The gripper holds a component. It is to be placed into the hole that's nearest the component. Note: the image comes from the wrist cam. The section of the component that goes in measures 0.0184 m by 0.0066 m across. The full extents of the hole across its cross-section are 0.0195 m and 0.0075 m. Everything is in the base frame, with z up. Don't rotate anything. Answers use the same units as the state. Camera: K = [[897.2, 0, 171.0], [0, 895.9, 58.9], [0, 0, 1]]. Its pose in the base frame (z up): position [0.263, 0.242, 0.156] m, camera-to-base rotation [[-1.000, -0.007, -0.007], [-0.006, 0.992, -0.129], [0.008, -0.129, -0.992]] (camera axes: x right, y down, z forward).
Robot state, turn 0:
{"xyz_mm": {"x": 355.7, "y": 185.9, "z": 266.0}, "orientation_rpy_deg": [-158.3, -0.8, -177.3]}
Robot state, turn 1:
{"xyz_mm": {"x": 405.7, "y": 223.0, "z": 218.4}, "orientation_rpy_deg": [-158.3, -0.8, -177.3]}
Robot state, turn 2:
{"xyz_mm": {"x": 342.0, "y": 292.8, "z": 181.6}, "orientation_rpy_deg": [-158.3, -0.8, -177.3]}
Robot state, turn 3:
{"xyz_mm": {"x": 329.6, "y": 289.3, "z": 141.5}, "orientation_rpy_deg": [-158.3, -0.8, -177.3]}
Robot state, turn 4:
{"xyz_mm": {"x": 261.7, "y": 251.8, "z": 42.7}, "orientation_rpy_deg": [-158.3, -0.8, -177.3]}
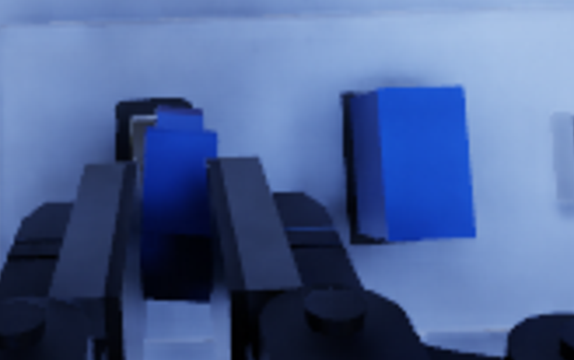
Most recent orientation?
[-158.3, -0.8, -177.3]

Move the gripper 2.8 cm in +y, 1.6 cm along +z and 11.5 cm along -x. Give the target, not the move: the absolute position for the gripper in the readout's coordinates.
{"x": 146.7, "y": 279.8, "z": 58.7}

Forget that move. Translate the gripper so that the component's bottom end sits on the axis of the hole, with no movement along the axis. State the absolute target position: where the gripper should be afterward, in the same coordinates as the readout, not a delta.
{"x": 264.6, "y": 253.8, "z": 42.7}
